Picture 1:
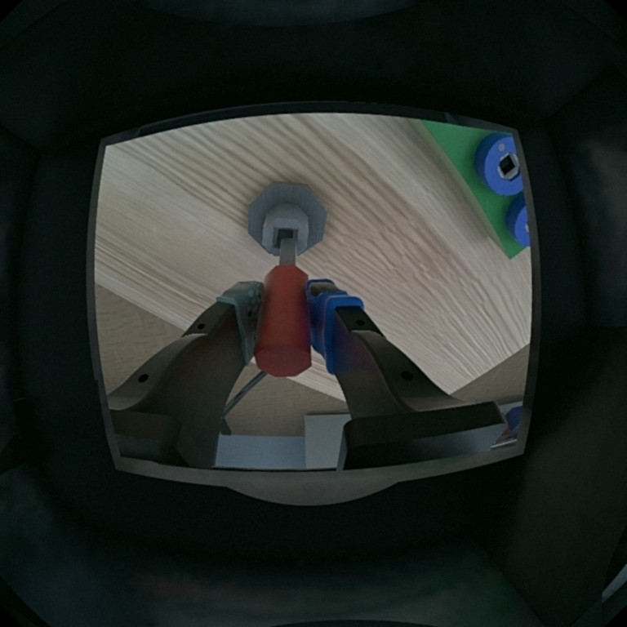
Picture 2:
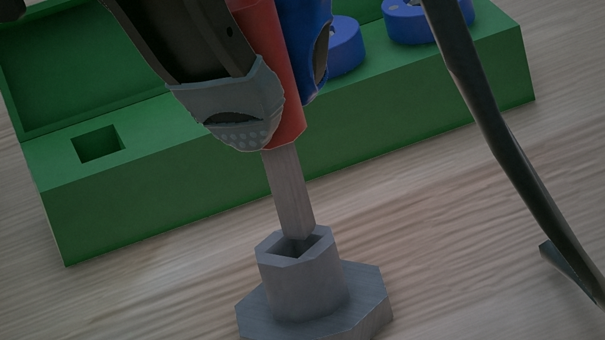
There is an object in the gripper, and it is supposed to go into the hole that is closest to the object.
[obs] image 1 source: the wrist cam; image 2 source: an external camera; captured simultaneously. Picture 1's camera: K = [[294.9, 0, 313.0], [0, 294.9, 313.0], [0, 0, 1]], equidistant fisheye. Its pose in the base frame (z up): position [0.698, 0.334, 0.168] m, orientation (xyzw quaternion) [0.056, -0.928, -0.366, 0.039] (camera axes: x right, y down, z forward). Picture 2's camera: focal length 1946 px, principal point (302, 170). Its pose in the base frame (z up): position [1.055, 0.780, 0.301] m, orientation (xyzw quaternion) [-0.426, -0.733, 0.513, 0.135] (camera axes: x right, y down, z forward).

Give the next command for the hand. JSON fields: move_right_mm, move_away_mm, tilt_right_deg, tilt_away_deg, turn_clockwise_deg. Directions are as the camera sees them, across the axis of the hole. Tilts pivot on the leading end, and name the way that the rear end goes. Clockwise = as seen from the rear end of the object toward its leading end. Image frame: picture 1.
{"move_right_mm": -2.5, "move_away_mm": -1.5, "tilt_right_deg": 0, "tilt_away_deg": 0, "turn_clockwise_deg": 9}

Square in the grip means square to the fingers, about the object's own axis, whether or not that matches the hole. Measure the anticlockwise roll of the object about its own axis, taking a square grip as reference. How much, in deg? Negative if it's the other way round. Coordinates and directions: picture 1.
1
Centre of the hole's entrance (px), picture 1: (284, 238)
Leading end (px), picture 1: (289, 243)
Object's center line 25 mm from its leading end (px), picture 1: (287, 270)
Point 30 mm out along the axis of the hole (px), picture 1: (281, 270)
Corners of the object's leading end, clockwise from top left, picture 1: (282, 237), (295, 237), (296, 248), (283, 249)
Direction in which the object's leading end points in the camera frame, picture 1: [-0.04, -0.69, 0.73]
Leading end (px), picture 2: (301, 234)
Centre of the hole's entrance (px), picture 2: (294, 244)
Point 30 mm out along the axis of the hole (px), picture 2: (269, 156)
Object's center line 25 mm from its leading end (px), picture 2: (281, 162)
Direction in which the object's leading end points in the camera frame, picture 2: [0.23, 0.87, 0.44]
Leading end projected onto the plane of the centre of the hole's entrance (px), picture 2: (302, 240)
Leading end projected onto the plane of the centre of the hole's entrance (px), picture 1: (289, 241)
